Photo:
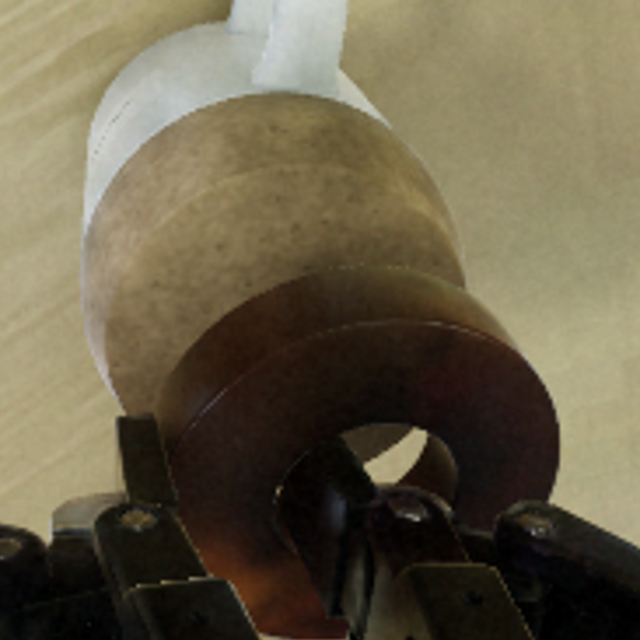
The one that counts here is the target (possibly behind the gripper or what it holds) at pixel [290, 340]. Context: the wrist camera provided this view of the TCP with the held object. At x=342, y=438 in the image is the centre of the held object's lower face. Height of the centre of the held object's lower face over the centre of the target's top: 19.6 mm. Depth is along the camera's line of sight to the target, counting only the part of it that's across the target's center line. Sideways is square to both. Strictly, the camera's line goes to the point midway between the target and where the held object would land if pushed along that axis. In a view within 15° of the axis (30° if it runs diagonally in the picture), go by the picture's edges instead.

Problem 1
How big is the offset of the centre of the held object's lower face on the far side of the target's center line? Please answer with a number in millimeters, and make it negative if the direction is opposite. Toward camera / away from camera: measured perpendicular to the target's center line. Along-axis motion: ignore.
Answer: 12.8
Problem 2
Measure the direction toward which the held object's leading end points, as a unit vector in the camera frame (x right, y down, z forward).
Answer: [-0.09, -0.63, 0.77]
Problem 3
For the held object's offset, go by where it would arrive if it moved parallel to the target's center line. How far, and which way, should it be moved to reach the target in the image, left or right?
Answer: 3.8 mm left
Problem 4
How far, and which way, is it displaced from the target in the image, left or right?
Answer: 3.8 mm right
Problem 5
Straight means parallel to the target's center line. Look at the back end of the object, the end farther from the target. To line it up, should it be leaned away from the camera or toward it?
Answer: Toward it
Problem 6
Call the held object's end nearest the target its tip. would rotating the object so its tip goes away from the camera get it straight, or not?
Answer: yes
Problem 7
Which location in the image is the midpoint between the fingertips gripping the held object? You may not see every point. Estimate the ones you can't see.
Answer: x=217, y=460
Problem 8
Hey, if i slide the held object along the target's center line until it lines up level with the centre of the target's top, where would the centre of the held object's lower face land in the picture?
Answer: x=324, y=384
